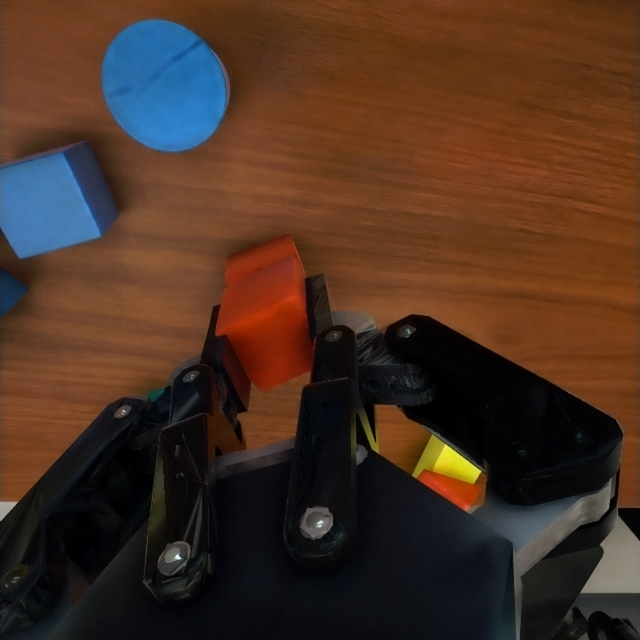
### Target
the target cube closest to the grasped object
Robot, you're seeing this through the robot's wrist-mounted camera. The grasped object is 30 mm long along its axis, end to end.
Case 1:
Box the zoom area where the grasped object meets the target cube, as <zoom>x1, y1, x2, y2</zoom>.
<zoom>230, 230, 400, 400</zoom>
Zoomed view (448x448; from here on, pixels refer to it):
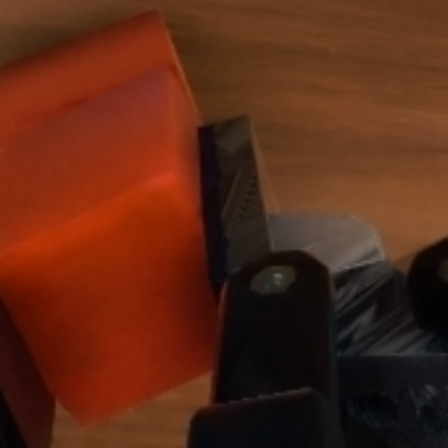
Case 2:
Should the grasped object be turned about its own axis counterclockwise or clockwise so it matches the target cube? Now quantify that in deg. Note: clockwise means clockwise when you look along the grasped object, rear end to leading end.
10° clockwise
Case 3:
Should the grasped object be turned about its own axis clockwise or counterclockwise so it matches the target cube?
Clockwise
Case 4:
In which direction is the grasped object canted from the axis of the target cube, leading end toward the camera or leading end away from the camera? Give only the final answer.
Toward
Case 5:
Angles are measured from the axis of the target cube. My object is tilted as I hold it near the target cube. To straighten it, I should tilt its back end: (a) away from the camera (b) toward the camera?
b
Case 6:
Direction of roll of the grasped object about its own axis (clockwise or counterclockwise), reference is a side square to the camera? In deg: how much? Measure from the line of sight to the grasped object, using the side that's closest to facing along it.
30° counterclockwise
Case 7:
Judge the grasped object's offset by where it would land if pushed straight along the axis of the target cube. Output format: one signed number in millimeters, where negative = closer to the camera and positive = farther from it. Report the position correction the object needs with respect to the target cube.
1
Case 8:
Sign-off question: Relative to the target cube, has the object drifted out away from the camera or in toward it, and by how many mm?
In toward the camera, 1 mm
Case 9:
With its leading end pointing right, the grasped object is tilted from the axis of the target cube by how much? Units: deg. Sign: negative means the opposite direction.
5
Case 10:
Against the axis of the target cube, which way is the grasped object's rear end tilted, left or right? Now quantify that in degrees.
5° left
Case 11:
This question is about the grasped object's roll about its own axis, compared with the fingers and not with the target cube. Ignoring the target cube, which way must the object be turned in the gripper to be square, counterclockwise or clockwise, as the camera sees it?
It must be turned clockwise in the gripper.
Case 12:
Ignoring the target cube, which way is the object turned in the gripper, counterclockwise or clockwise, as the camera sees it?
It's turned counterclockwise in the gripper.
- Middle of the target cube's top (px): (118, 188)
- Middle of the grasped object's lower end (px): (125, 187)
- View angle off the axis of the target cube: 25°
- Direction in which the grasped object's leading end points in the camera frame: [-0.08, -0.54, 0.84]
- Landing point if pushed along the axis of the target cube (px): (123, 179)
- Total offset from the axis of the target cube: 2 mm
